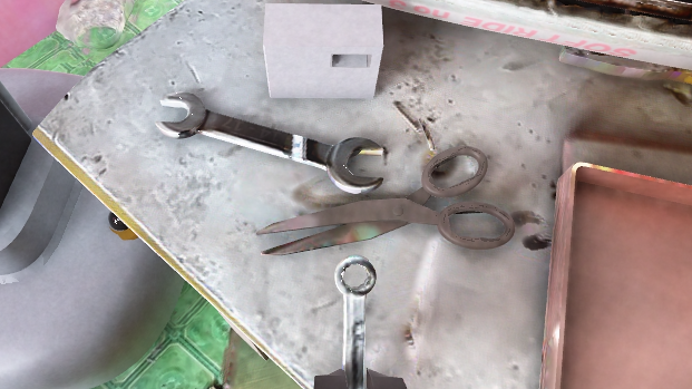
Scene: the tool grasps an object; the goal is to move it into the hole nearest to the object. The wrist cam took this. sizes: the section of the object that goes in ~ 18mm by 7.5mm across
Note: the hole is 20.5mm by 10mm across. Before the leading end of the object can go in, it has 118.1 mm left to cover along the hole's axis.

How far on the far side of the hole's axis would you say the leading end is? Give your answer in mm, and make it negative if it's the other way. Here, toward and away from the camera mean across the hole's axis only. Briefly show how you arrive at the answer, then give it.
Leading end at (355, 255), hole at (350, 60)
Gap along the axis ≈ 118.1 mm
Pushed straight in, it lands at (350, 43)
Its miss has a component of 17.5 px toward the camera
Scale that way ≈ 1.3 px/mm
Offset = 17.5 / 1.3 = 13.5 mm
Final answer: -13.5
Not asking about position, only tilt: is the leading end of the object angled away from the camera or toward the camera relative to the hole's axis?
toward
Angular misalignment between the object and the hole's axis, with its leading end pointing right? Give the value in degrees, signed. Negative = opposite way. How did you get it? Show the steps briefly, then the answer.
Leading end at (355, 255)
50 mm back along its center line: (355, 366)
If it were straight, that would be at (358, 374)
The difference has a component of 2.8 px left
At about 2.38 px/mm, that's 2.8 / 2.38 = 1.2 mm
Its rear end leans asin(1.2 / 50) = 1° that way, so its leading end points right
Final answer: 1
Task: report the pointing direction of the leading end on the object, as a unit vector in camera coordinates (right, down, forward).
[-0.01, -1.00, -0.08]
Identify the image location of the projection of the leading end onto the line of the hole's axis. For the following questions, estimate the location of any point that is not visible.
(355, 264)
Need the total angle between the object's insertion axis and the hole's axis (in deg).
26 deg
